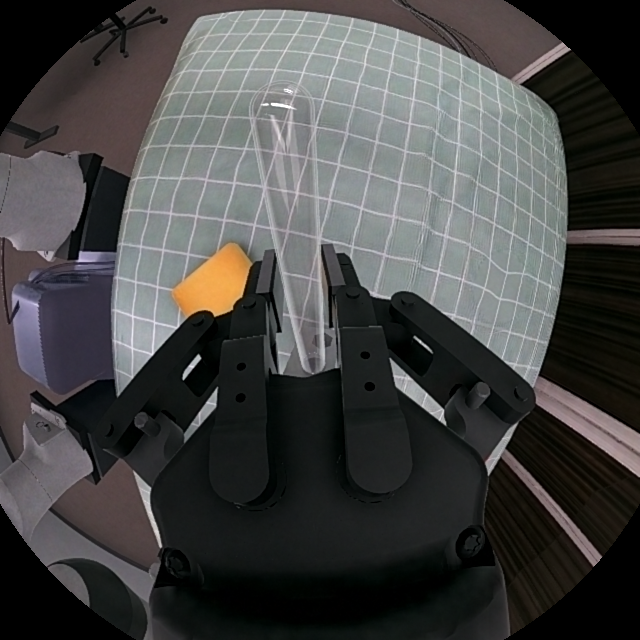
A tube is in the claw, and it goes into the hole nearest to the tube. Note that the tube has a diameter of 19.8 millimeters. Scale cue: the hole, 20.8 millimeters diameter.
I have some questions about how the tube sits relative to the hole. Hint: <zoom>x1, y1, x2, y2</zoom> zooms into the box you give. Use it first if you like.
<zoom>240, 270, 380, 410</zoom>
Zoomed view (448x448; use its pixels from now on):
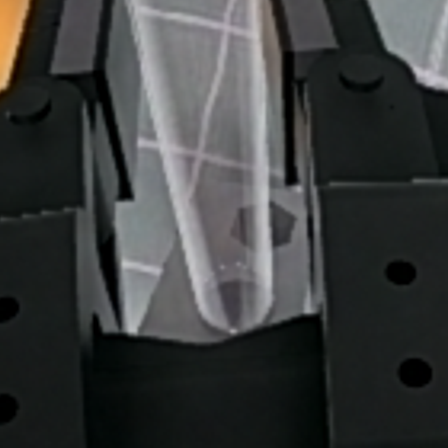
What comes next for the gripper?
Tilt the tube's rear end 13° further from the camera, pivoting on its leading end. Move the tube 1.7 mm further from the camera. Then push it straight in.
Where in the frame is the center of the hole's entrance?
(236, 310)
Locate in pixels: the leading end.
(234, 297)
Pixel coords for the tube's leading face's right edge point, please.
(272, 292)
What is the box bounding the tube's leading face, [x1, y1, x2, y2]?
[197, 264, 272, 332]
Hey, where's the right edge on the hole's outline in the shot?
(274, 304)
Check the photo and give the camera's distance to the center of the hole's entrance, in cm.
22.3 cm
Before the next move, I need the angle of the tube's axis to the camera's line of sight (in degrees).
23
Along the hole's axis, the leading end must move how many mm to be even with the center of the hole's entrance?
8.2 mm
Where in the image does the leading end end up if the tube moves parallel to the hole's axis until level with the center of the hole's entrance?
(237, 315)
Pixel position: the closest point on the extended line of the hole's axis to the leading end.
(233, 292)
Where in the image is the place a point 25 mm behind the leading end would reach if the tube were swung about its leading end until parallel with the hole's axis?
(225, 237)
